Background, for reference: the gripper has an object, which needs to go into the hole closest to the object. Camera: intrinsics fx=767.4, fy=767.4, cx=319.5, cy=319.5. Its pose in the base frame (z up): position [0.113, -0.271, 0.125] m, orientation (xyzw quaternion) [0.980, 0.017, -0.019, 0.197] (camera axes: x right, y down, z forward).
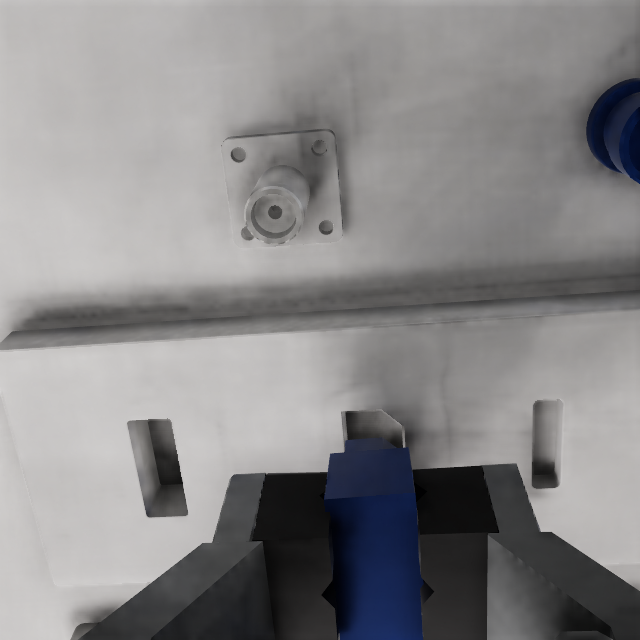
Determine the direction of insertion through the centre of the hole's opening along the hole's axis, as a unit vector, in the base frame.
[0.00, 0.00, -1.00]

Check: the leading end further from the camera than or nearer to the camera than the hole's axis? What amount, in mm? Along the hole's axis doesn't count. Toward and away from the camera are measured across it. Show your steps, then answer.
Leading end at (375, 485), hole at (375, 458)
Gap along the axis ≈ 4.7 mm
Pushed straight in, it lands at (374, 469)
Its miss has a component of 10.7 px further from the camera
Scale that way ≈ 5.03 px/mm
Offset = 10.7 / 5.03 = 2.1 mm
Final answer: 2.1 mm further

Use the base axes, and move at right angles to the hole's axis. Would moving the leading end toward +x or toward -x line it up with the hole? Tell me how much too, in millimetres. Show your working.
Move to the right ≈ 0.2 mm, along [1.00, 0.09, 0.00]
Move further from the camera ≈ -2.1 mm, along [0.09, -1.00, 0.00]
x: 0.2 × 1.0 + -2.1 × 0.09 = 0.0 mm
Final answer: 0.0 mm

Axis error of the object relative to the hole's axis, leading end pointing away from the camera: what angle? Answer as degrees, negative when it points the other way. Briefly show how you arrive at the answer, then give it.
If it were straight, the object would be seen about 35° from end-on
It's seen about 24° from end-on
Its tail end leans 35 - 24 = 11° nearer to the camera, so its leading end points further from the camera
Final answer: 11

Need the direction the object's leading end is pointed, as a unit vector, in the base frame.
[0.02, -0.19, -0.98]

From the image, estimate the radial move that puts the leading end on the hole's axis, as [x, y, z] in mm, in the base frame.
[0.0, 2.1, 0.0]
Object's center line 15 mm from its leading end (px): (376, 528)
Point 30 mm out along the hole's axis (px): (380, 583)
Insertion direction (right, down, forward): [0.04, -0.38, 0.92]
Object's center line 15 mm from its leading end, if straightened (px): (377, 545)
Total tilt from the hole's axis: 11°
